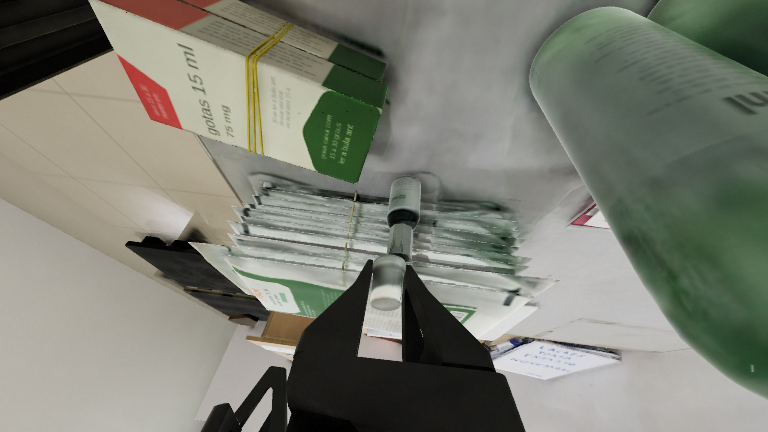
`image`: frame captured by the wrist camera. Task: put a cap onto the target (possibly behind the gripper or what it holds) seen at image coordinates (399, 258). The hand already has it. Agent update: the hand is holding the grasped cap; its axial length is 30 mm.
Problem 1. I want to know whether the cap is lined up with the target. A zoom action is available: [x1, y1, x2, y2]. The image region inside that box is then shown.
[330, 220, 430, 320]
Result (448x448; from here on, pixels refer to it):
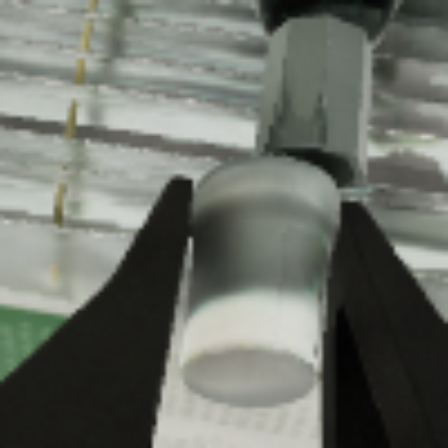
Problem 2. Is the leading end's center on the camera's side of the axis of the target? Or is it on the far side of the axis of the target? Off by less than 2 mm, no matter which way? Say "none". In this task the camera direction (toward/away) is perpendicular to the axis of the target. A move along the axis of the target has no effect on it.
none
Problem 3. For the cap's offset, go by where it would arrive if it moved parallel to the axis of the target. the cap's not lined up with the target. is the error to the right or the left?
to the left
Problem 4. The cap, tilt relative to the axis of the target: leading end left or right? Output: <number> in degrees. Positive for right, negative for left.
-1
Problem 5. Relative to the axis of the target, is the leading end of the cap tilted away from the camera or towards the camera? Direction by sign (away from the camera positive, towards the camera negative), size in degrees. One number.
10
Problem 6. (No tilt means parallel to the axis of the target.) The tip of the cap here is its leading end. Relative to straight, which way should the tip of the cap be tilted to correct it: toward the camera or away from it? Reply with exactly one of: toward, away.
toward
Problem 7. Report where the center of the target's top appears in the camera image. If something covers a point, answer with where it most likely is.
(309, 170)
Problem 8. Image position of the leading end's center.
(266, 194)
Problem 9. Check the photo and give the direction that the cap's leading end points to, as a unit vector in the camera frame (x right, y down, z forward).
[0.09, -0.66, 0.74]
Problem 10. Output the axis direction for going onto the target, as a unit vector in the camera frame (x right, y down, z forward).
[0.11, -0.79, 0.61]
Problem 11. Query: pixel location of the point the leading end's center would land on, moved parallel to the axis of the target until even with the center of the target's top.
(269, 166)
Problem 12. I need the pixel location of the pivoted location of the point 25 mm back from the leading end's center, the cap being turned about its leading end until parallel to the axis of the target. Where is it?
(247, 361)
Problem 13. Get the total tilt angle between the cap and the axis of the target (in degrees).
10°
